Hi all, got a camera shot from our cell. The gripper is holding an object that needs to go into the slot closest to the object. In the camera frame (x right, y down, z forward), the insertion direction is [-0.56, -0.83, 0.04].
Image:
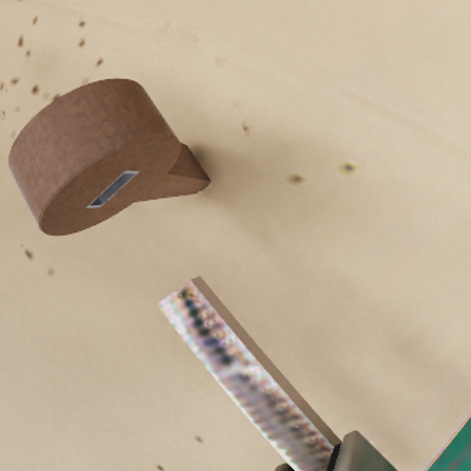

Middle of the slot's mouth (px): (112, 189)
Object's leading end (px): (175, 287)
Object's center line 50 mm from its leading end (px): (308, 447)
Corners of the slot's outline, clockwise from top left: (89, 205), (123, 173), (136, 173), (102, 204)
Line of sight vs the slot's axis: 70.4 deg
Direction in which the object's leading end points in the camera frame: [-0.63, -0.77, 0.09]
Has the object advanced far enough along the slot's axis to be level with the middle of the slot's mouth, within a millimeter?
No
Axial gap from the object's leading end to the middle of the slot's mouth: 30.4 mm
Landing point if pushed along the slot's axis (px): (110, 184)
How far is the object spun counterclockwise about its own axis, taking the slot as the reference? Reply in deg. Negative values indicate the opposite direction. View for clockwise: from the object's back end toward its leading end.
5.7
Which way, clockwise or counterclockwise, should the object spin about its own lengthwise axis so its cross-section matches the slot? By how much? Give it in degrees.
Clockwise, 5.7 deg
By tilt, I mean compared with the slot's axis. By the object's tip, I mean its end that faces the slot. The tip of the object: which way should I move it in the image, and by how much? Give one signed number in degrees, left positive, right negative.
-4.1°
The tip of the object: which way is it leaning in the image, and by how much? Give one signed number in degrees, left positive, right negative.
4.1°
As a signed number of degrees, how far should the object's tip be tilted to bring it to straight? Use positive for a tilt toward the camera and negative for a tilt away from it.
+4.2°
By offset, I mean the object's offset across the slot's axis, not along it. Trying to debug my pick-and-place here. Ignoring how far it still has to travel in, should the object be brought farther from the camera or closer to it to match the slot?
Farther
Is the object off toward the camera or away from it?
toward
